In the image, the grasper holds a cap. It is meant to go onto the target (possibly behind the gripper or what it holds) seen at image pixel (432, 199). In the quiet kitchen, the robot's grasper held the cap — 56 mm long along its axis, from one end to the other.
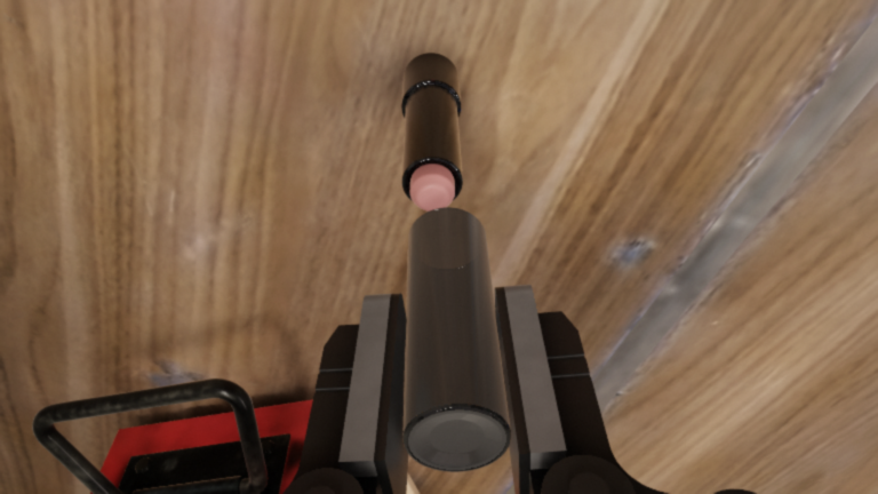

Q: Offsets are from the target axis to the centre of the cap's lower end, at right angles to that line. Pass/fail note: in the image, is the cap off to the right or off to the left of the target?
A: Off to the right
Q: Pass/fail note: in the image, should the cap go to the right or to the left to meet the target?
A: To the left
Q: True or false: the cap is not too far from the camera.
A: False
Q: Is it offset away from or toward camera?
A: Away
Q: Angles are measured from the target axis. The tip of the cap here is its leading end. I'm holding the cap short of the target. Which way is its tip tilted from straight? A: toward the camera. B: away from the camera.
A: B
